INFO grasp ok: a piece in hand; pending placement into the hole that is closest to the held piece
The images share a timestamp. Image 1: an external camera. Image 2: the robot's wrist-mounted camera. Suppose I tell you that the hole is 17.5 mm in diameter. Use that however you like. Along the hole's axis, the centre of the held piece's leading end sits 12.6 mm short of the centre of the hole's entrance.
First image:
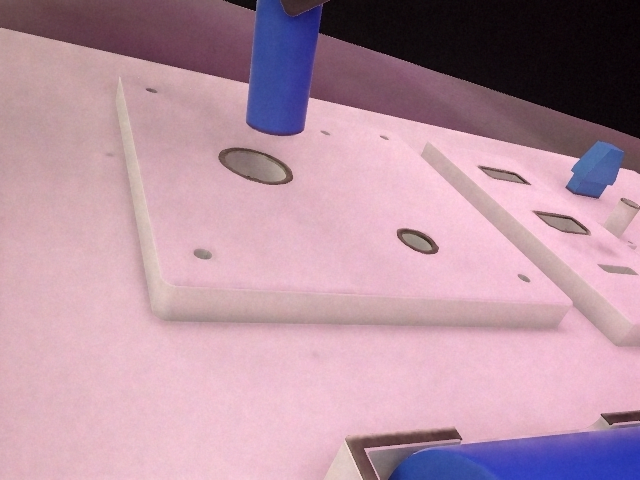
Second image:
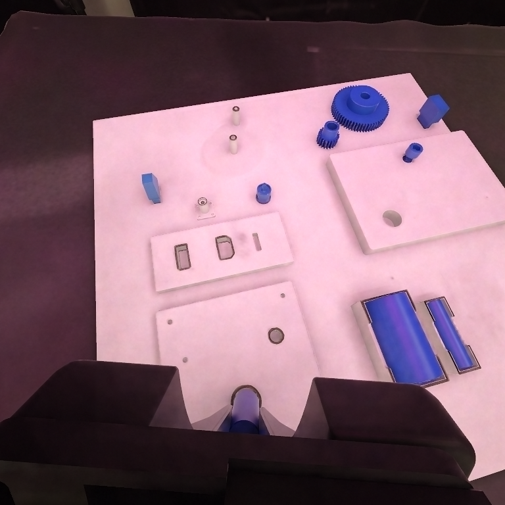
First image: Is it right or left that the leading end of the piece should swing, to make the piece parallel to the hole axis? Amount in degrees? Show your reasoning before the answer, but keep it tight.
Leading end at (275, 126)
20 mm back along its center line: (284, 50)
If it were straight, that would be at (297, 53)
The difference has a component of 13.9 px left
At about 3.99 px/mm, that's 13.9 / 3.99 = 3.5 mm
Its tail end leans asin(3.5 / 20) = 10° that way, so its leading end points right
=> 10° left
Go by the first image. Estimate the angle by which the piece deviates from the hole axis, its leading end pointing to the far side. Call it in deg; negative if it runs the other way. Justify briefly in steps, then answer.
If it were straight, the piece would be seen about 71° from end-on
It's seen about 71° from end-on
Its tail end leans 71 - 71 = 0°
=> 0
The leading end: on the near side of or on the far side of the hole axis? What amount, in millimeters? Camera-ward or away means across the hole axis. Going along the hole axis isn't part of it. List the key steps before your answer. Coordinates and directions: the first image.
Leading end at (275, 126), hole at (256, 165)
Gap along the axis ≈ 12.6 mm
Pushed straight in, it lands at (262, 167)
Its miss has a component of 0.2 px to the far side
Scale that way ≈ 1.4 px/mm
Offset = 0.2 / 1.4 = 0.1 mm
=> 0.1 mm to the far side
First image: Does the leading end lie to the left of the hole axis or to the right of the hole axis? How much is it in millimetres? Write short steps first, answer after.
Leading end at (275, 126), hole at (256, 165)
Gap along the axis ≈ 12.6 mm
Pushed straight in, it lands at (262, 167)
Its miss has a component of 5.9 px right
Scale that way ≈ 3.6 px/mm
Offset = 5.9 / 3.6 = 1.6 mm
=> 1.6 mm right
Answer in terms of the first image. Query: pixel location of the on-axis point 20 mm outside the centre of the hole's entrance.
(277, 98)
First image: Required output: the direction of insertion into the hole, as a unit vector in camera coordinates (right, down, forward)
[-0.32, 0.82, 0.47]
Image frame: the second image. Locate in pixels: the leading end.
(246, 402)
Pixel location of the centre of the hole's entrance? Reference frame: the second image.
(246, 402)
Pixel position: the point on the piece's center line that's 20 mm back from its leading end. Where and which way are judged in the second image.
(245, 414)
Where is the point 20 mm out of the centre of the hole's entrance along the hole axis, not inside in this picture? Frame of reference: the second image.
(246, 407)
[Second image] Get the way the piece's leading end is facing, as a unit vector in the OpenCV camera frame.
[0.00, 0.21, 0.98]
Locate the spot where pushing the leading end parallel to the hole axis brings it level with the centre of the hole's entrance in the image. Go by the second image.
(246, 399)
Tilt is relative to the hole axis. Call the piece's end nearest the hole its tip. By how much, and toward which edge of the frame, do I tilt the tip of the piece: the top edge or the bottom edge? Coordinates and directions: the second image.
10° toward the bottom edge
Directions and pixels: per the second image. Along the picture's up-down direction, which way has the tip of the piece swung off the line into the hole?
Upward
